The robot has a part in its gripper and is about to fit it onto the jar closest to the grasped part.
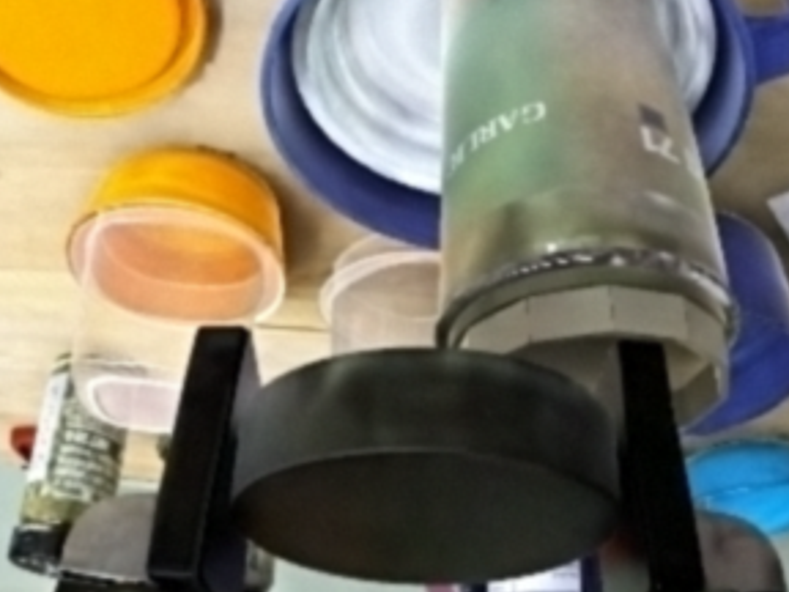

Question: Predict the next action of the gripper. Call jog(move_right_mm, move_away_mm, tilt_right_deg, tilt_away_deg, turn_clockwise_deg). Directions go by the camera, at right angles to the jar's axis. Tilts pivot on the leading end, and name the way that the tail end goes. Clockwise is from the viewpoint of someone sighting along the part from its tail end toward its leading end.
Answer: jog(24.0, 14.7, -1, 4, 0)
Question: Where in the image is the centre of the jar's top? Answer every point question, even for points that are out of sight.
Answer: (592, 401)
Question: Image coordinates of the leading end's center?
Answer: (427, 446)
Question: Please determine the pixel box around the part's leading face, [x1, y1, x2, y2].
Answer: [239, 345, 614, 513]
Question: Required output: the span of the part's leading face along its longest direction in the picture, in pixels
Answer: 376
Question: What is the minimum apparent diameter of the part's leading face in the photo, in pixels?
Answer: 167
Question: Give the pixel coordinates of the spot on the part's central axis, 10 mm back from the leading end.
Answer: (425, 517)
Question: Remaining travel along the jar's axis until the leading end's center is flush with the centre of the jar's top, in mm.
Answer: 12 mm
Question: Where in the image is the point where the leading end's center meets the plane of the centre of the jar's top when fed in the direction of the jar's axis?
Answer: (428, 364)
